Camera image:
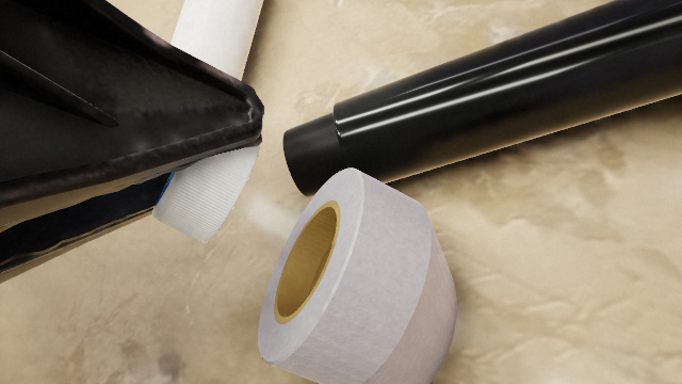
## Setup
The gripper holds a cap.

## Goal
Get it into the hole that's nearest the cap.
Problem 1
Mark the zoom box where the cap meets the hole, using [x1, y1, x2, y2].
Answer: [130, 64, 450, 384]
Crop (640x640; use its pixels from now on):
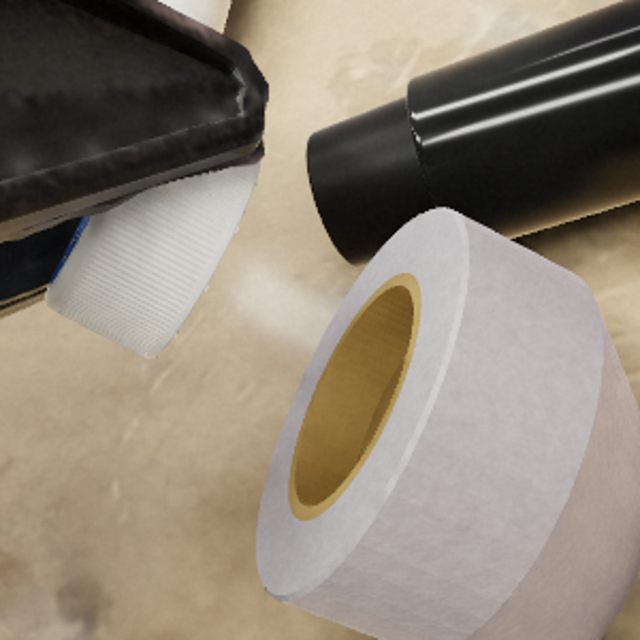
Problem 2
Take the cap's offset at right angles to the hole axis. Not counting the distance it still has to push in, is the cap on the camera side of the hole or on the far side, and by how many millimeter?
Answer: On the far side, 3.5 mm.
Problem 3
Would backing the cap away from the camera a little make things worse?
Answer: Yes
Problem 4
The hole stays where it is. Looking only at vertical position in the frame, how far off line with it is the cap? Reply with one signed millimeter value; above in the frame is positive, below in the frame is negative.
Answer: +8.3 mm
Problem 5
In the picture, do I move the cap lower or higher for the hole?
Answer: Move it lower in the picture.
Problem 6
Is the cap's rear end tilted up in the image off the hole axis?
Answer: yes
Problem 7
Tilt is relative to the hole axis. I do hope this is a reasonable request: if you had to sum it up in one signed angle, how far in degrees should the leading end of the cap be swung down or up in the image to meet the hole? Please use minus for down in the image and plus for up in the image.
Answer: +2°
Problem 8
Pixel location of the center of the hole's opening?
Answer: [351, 393]
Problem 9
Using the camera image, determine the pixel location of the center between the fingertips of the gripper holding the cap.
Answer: [194, 220]
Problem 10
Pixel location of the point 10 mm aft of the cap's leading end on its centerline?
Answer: [135, 218]
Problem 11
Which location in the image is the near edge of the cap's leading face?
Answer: [224, 259]
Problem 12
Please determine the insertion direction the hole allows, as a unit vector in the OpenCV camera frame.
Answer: [0.85, 0.43, 0.30]
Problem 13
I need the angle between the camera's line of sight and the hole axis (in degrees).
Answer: 73°
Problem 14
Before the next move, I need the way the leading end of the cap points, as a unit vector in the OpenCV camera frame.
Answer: [0.84, 0.46, 0.30]
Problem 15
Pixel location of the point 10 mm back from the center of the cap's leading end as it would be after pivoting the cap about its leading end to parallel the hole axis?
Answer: [134, 220]
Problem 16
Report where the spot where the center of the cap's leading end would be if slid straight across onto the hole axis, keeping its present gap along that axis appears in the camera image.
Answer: [180, 315]
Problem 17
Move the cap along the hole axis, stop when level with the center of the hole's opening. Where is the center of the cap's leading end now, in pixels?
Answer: [371, 333]
